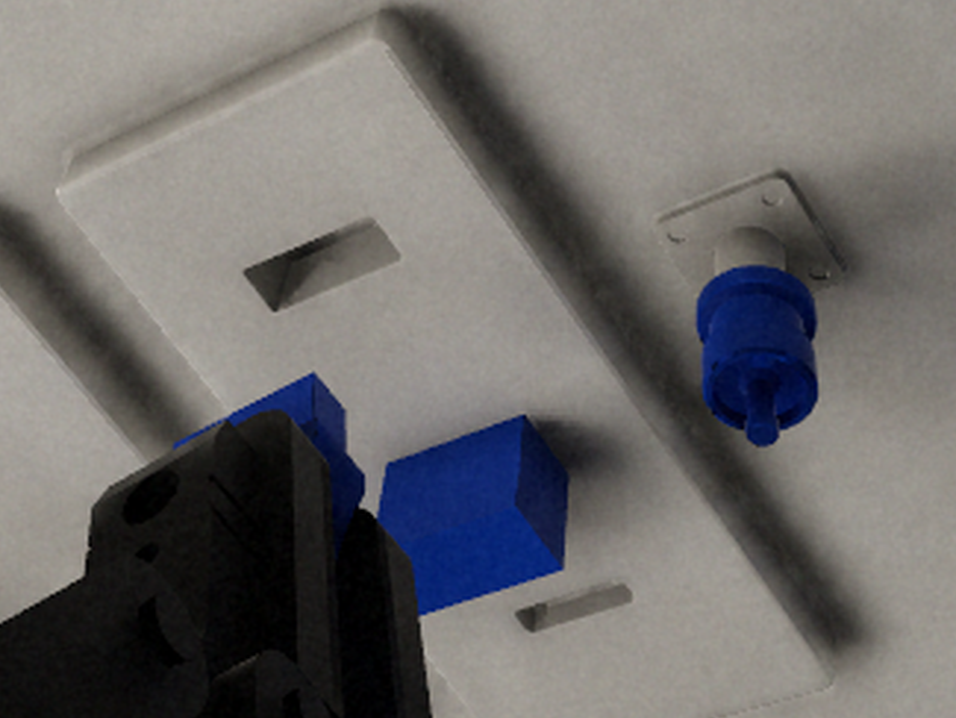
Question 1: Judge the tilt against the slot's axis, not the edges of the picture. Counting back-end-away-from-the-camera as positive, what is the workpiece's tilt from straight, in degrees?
-5 degrees
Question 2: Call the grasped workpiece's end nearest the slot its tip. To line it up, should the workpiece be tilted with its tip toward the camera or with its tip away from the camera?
Tilt it 5° with its tip toward the camera.
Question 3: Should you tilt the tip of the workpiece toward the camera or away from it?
toward
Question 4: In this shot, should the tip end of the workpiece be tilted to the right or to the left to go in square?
It should be tilted to the right.
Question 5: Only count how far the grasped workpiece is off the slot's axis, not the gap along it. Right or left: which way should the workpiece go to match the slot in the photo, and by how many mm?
Right, 2.4 mm
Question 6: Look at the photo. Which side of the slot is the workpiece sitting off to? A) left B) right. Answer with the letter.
A
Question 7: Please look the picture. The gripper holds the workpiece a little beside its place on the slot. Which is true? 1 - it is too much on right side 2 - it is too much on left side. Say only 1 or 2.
2
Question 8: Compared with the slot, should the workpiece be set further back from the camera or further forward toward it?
Further back
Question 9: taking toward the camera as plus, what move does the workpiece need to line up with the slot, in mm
-4.4 mm
